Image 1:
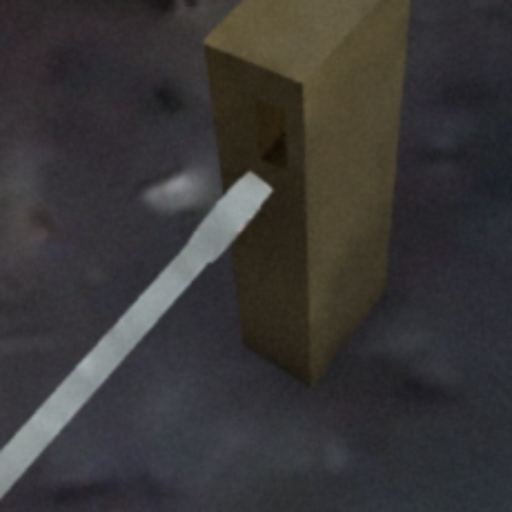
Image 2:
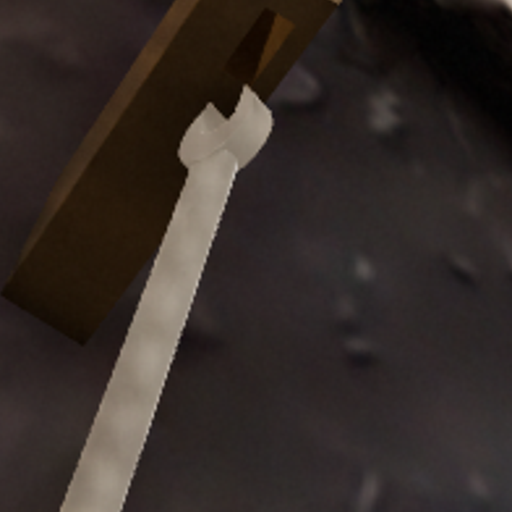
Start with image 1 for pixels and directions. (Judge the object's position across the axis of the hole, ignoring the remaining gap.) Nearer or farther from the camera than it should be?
farther
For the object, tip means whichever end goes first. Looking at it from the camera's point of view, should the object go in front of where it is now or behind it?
front
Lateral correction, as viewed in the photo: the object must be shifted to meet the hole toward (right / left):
Left
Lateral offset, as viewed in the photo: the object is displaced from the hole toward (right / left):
Right
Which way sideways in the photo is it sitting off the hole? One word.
right
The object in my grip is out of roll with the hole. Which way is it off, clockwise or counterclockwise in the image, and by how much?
Clockwise, by 22.6°.
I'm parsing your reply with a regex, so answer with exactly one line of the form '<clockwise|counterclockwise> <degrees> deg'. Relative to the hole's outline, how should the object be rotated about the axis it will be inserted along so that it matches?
counterclockwise 22.6 deg
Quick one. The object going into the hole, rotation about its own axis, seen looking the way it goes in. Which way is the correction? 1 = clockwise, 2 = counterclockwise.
2
